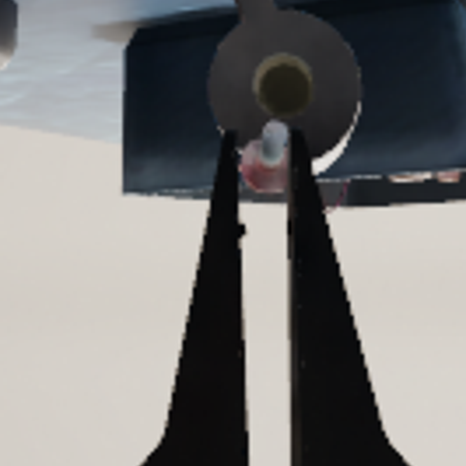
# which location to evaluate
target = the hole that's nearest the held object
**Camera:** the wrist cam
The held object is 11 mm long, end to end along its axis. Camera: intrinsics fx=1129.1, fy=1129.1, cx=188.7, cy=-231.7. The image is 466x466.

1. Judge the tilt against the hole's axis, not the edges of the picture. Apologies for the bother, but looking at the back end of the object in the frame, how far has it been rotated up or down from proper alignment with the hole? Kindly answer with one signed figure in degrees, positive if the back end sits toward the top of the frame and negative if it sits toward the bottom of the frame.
+18°

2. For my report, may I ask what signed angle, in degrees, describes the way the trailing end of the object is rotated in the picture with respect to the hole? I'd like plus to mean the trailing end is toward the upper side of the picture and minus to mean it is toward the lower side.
+18°

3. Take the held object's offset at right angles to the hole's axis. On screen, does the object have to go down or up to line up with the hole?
Up

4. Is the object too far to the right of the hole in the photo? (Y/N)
N

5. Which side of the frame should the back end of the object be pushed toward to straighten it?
Left
